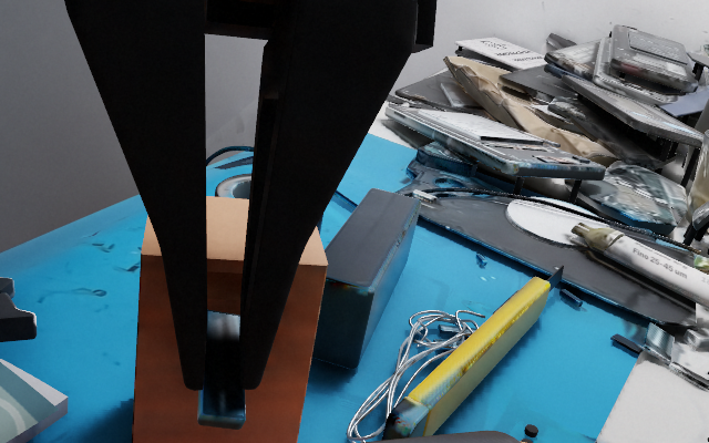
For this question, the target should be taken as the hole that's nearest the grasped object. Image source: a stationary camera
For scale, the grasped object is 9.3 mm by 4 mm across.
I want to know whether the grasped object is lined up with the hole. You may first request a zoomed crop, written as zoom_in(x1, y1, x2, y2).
zoom_in(100, 220, 320, 440)
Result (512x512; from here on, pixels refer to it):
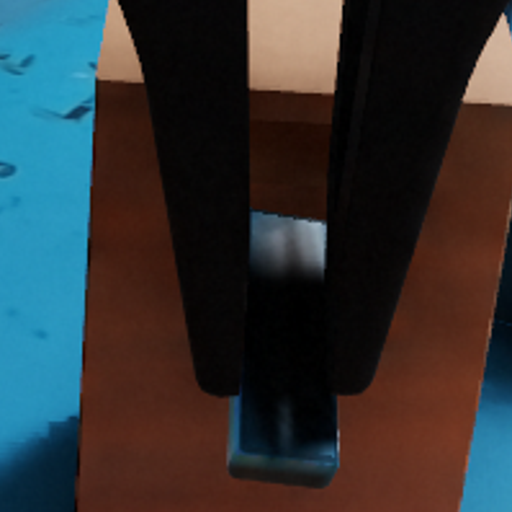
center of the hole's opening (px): (300, 154)
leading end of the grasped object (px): (284, 224)
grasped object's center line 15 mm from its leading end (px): (284, 344)
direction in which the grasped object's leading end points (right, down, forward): [-0.14, -0.62, 0.77]
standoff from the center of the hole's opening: 10.3 mm
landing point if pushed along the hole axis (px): (283, 169)
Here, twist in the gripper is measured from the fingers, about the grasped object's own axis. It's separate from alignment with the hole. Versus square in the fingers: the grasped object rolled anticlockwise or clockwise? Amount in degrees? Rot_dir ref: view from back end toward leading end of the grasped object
13° clockwise
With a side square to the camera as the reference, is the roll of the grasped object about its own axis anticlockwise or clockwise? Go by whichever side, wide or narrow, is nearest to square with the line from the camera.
clockwise
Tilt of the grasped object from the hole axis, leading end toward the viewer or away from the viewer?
toward
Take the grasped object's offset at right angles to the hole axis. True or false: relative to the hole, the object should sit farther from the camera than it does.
False
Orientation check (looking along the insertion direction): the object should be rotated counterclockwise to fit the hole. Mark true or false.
True
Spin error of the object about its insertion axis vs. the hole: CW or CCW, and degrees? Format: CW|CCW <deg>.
CW 11
